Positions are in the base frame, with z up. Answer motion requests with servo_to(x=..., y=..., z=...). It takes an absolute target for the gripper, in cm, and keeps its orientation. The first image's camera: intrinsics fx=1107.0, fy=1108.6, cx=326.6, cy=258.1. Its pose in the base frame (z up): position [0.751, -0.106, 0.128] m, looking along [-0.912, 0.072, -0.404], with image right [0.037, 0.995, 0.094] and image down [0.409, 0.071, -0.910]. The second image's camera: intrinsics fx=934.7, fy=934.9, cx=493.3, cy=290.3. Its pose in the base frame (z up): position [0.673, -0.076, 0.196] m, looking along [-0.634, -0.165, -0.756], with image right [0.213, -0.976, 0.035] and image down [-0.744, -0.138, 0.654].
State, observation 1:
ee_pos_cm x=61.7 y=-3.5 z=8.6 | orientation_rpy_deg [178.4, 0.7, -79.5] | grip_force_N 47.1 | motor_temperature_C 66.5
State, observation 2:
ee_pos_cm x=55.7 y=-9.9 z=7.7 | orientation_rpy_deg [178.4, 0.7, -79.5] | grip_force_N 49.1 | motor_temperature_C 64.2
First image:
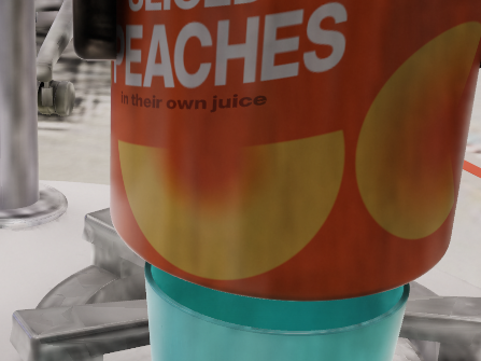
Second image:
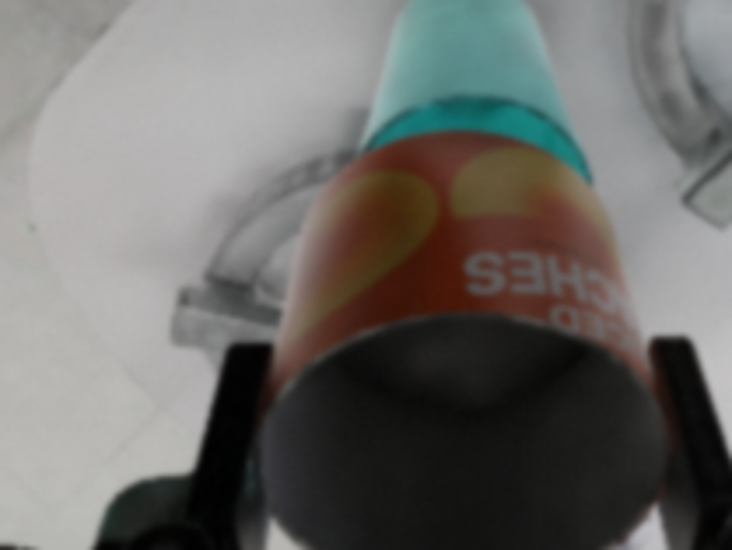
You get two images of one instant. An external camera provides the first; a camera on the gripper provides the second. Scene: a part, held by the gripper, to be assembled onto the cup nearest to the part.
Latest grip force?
49.1 N

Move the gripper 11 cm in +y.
servo_to(x=55.7, y=1.1, z=7.7)

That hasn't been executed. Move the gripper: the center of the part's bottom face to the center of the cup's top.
servo_to(x=57.0, y=-9.9, z=7.2)
